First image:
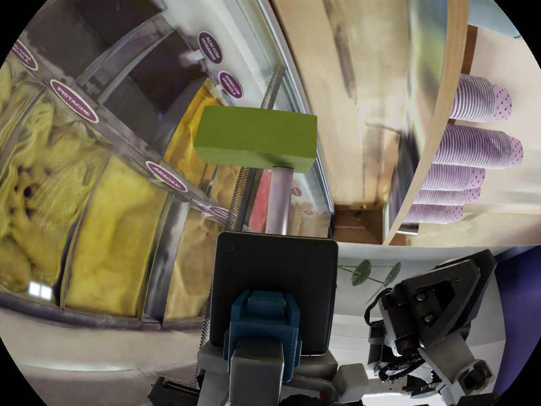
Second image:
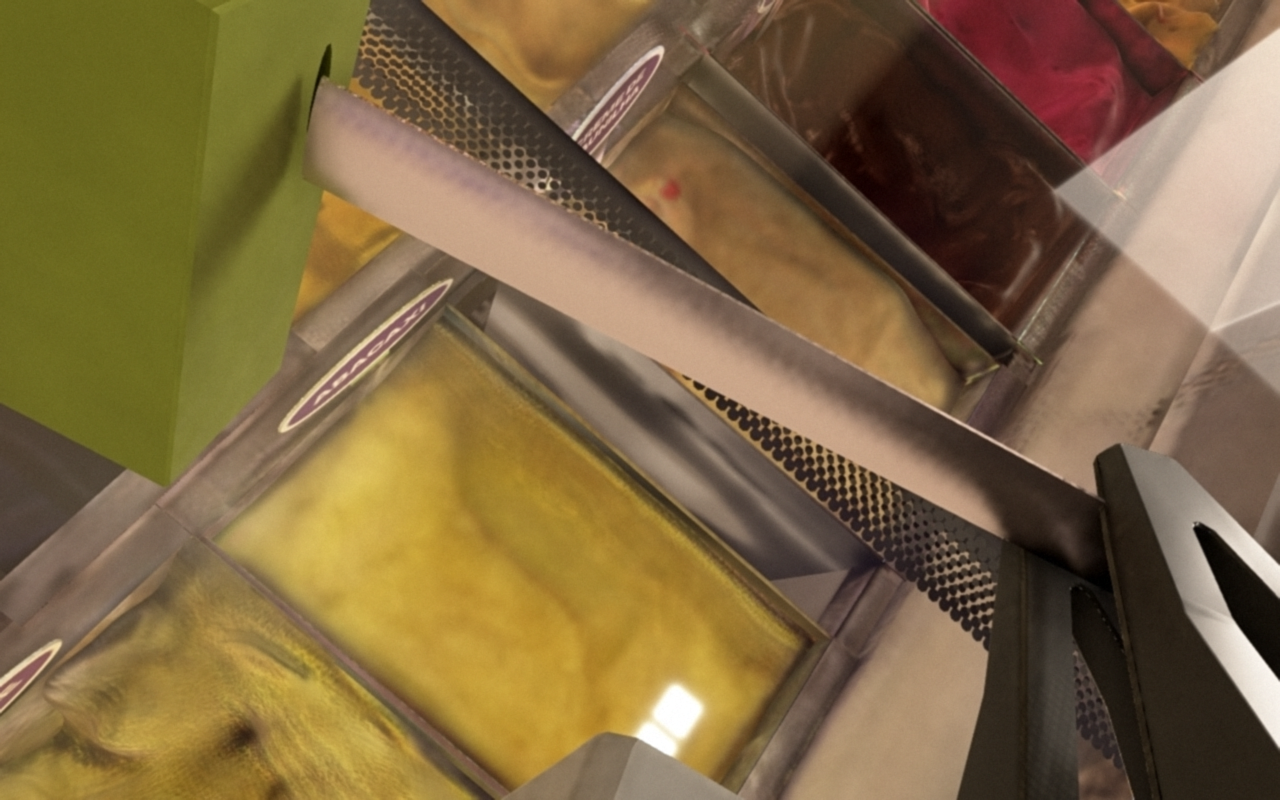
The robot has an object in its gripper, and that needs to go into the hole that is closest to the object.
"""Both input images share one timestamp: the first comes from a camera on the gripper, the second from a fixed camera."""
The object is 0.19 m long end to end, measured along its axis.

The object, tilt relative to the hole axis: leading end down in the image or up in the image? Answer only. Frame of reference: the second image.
down

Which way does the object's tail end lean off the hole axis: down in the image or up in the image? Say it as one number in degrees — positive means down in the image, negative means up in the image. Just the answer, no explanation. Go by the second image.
-3

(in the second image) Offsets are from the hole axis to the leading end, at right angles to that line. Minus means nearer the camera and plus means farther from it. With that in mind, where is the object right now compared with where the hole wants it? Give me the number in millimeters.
-3.4 mm

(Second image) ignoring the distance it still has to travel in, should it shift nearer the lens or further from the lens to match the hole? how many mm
further from the lens, 3.4 mm

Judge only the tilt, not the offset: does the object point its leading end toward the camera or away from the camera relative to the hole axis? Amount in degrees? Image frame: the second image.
4° toward

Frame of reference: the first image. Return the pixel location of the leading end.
(283, 167)

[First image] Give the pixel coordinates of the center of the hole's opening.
(283, 167)

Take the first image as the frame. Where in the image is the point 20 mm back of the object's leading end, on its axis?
(280, 193)

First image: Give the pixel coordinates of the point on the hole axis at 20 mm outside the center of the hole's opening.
(281, 191)

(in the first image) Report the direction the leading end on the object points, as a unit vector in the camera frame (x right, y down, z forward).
[0.10, -0.99, 0.10]

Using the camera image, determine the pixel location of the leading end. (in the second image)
(312, 129)

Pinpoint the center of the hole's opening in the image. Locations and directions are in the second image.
(318, 100)

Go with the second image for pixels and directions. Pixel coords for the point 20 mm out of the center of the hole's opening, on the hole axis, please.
(453, 182)

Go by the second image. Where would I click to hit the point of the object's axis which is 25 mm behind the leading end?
(490, 223)

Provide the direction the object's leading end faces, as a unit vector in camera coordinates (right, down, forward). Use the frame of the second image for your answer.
[-0.88, -0.44, -0.20]

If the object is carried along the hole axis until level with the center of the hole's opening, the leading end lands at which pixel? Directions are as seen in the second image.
(296, 120)

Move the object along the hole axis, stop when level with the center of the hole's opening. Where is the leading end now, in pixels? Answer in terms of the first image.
(283, 165)

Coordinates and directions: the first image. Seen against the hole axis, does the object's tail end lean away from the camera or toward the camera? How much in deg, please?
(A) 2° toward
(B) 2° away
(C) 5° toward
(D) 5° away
D

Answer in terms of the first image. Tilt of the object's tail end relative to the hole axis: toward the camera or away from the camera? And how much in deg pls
5° away
